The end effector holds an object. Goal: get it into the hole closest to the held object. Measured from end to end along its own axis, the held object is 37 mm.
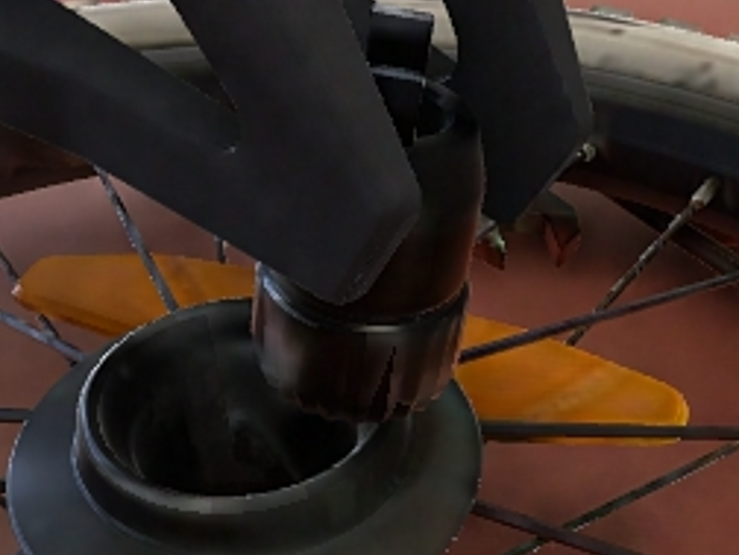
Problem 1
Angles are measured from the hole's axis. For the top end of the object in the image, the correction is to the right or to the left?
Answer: left
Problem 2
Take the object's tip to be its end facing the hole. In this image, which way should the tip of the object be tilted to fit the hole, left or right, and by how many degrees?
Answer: Right, 7 degrees
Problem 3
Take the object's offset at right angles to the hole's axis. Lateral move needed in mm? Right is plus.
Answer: -13.5 mm
